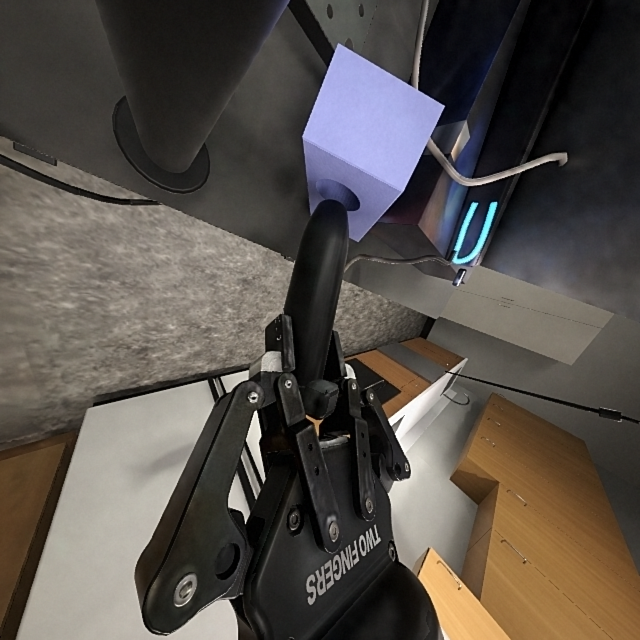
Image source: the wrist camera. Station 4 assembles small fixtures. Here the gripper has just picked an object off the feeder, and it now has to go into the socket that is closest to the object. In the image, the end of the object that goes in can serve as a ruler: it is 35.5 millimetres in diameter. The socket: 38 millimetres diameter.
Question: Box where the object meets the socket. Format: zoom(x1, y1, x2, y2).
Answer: zoom(170, 130, 380, 340)
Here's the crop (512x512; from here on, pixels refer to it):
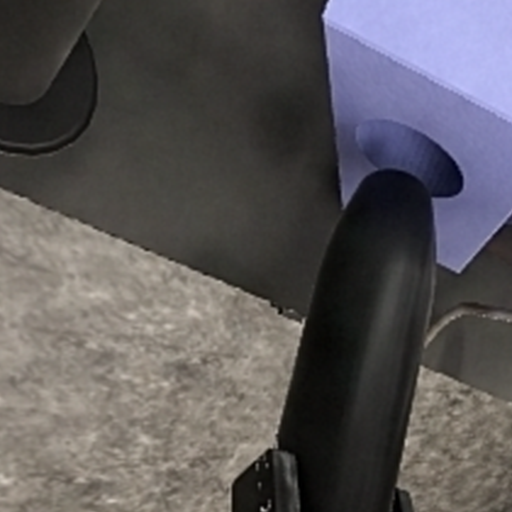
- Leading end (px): (395, 194)
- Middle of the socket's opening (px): (409, 162)
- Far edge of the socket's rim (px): (399, 185)
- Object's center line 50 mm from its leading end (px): (365, 333)
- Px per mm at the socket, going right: 3.2
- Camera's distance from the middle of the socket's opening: 17.6 cm
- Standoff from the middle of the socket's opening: 9 mm
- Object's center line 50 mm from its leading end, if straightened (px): (335, 334)
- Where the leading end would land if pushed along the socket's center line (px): (407, 169)
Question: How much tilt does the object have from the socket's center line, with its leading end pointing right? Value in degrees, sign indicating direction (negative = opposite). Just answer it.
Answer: -9.8
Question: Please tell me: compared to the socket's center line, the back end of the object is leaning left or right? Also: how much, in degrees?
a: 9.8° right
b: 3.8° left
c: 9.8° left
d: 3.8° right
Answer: a
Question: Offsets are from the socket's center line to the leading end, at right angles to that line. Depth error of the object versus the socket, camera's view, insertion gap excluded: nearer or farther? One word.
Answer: farther
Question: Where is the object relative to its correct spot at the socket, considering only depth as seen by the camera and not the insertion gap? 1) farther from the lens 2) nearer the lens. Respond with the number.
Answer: 1
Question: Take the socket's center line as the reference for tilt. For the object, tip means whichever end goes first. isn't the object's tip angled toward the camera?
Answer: no
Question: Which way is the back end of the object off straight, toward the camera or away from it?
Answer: Toward the camera, by 18.6°.
